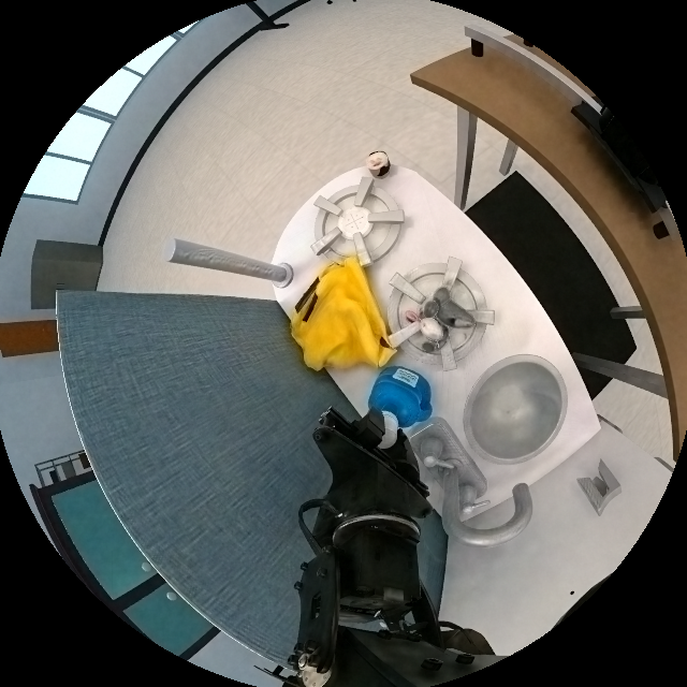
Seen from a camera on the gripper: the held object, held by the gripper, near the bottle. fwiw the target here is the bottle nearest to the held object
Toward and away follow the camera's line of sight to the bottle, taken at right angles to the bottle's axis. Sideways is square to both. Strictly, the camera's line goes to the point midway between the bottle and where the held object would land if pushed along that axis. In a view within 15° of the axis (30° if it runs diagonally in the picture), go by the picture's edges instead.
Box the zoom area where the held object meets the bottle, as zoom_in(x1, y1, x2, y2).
zoom_in(330, 380, 440, 490)
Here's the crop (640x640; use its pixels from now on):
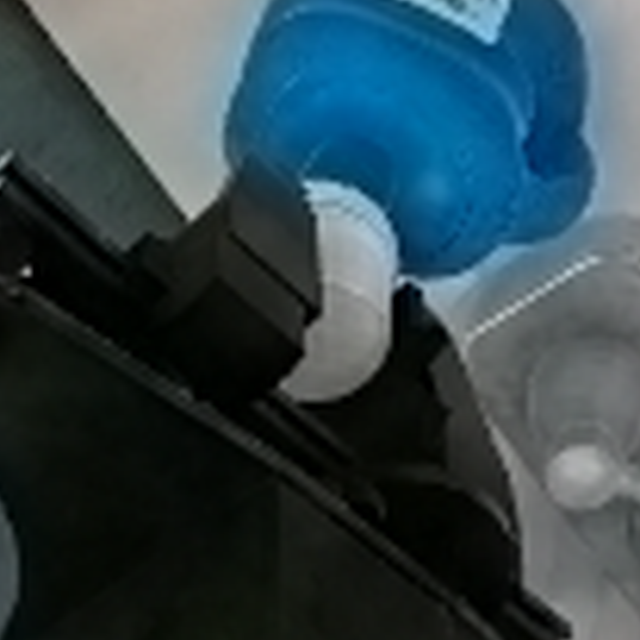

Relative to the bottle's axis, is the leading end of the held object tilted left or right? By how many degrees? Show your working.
Leading end at (310, 255)
20 mm back along its center line: (315, 328)
If it were straight, that would be at (276, 312)
The difference has a component of 41.8 px right
At about 7.52 px/mm, that's 41.8 / 7.52 = 5.6 mm
Its tail end leans asin(5.6 / 20) = 16° that way, so its leading end points left
=> left, 16°

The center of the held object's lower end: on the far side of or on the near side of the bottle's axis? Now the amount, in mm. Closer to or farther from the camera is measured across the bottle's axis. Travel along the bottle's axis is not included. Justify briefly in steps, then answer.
Leading end at (310, 255), bottle at (337, 205)
Gap along the axis ≈ 18.4 mm
Pushed straight on, it lands at (336, 210)
Its miss has a component of 5.2 px to the far side
Scale that way ≈ 5.9 px/mm
Offset = 5.2 / 5.9 = 0.9 mm
=> far side, 0.9 mm

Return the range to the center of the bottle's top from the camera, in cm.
22.4 cm

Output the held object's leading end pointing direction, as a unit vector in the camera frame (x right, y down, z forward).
[0.11, -0.18, 0.98]

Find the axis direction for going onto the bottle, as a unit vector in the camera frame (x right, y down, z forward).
[0.37, -0.08, 0.93]
